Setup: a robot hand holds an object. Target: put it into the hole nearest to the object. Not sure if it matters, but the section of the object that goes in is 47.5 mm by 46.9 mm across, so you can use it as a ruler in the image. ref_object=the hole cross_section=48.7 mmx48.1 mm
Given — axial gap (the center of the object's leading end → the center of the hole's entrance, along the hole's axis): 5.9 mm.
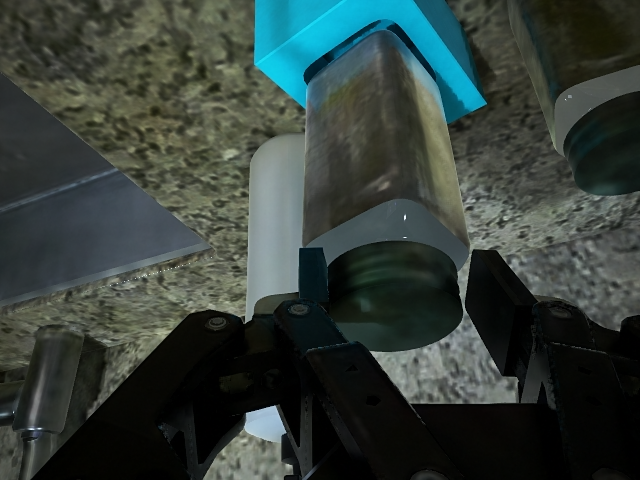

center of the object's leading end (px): (372, 86)
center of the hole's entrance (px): (370, 78)
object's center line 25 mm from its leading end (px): (377, 124)
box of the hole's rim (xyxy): [294, 10, 444, 132]
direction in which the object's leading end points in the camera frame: [-0.01, -0.79, 0.61]
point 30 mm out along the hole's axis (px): (377, 128)
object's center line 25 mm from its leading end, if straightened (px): (379, 128)
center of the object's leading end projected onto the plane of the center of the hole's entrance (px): (371, 77)
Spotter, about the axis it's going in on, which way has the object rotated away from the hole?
Counterclockwise
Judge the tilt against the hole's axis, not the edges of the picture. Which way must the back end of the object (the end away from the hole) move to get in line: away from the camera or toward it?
Away from the camera
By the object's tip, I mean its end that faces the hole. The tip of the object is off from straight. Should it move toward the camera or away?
toward
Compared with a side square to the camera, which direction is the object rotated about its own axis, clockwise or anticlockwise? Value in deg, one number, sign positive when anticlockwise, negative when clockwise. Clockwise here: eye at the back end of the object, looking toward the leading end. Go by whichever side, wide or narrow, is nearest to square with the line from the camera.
31
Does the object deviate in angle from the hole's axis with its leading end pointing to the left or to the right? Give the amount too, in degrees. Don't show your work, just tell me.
1° right
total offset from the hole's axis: 1 mm
